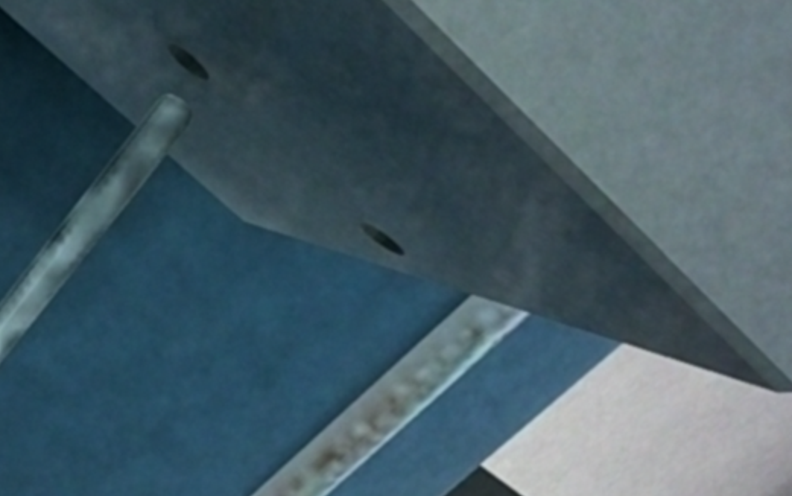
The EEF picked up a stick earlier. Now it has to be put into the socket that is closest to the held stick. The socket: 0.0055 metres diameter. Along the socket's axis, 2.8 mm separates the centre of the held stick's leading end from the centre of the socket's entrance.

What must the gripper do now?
Swing the stick's tail end 2 degrees left, pivoting on its leading end. Shift the stick 2.2 mm left and 2.6 mm towards the camera. Then guide it straight in.
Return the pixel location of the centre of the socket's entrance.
(187, 61)
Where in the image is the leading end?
(181, 102)
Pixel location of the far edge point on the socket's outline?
(183, 67)
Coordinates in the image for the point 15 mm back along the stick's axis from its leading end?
(92, 215)
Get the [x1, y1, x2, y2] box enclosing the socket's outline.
[166, 43, 209, 79]
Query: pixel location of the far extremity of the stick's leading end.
(178, 104)
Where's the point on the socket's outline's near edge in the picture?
(192, 55)
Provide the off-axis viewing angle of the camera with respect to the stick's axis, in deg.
79
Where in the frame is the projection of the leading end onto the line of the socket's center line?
(169, 84)
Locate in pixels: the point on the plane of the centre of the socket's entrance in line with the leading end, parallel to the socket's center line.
(199, 80)
